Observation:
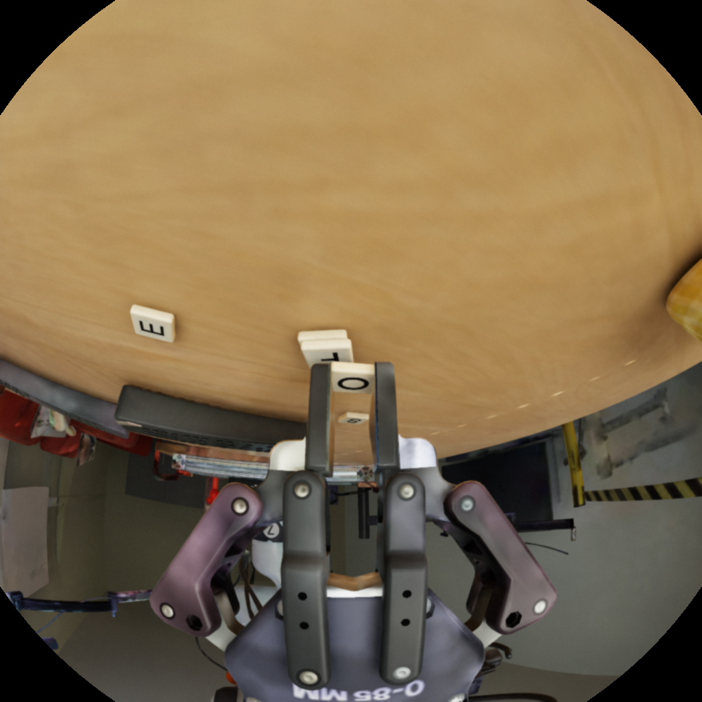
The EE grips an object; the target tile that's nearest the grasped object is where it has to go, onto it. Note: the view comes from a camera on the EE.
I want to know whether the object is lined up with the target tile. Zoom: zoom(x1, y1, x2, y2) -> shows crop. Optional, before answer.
zoom(270, 270, 460, 460)
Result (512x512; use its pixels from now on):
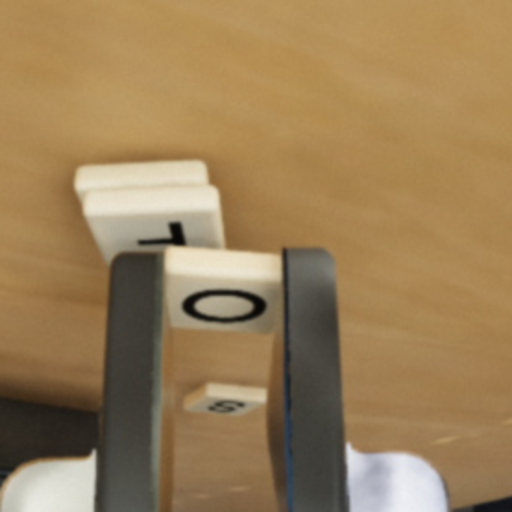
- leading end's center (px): (223,280)
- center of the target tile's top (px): (157,241)
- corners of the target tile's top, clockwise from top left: (79,212), (218,207), (226,266), (105,270)
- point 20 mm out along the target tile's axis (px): (154,375)
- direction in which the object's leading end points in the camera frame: [0.00, -0.85, 0.52]
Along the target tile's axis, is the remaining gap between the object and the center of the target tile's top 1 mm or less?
no
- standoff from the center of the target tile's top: 6 mm
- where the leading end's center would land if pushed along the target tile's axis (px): (223,240)
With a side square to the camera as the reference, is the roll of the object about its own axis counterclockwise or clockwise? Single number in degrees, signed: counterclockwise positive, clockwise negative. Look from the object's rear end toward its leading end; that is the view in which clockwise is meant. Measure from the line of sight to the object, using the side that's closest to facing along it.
-10
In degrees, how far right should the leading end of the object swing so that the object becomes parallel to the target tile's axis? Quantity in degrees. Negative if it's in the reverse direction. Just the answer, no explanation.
-1
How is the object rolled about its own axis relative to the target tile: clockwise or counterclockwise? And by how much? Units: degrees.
clockwise, 13 degrees
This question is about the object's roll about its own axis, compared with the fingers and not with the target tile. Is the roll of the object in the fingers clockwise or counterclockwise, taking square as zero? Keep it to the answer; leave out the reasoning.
clockwise
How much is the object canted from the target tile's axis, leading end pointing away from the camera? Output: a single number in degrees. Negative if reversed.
4
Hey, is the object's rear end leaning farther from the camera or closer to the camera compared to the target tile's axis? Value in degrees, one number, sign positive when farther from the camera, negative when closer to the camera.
-4
